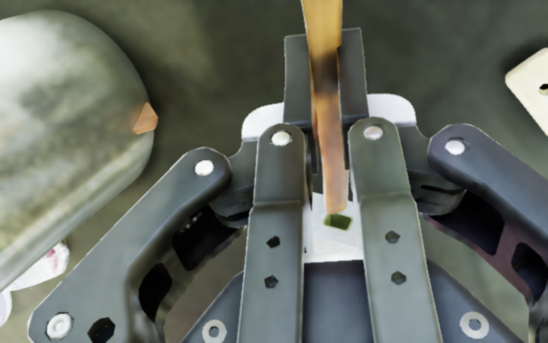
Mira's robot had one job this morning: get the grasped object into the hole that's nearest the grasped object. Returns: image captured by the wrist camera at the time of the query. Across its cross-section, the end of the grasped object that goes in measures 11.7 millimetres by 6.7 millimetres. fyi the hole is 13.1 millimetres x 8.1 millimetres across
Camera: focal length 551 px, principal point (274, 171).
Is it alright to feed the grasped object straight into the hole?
Not yet. Swing the grasped object's tail end 12° away from the camera, pivoting on its leading end. Turn it 34° clockwise, as seen from its tail end. Then push it straight in.
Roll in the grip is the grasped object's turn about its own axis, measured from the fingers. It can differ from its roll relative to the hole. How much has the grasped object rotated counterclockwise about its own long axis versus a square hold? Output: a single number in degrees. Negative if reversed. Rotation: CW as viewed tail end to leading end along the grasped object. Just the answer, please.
13
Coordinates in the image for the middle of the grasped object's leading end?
(336, 208)
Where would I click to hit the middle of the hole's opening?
(337, 221)
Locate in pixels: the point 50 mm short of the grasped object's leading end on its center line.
(332, 165)
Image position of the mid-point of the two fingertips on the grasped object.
(324, 57)
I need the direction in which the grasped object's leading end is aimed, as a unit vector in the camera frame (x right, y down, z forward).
[0.13, 0.43, 0.90]
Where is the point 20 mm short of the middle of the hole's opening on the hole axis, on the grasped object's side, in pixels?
(336, 199)
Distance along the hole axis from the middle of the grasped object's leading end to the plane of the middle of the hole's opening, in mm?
12.1 mm
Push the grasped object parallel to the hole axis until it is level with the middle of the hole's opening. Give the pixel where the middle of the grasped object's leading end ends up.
(337, 220)
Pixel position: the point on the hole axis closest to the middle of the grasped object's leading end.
(336, 208)
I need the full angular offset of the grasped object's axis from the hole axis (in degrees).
12°
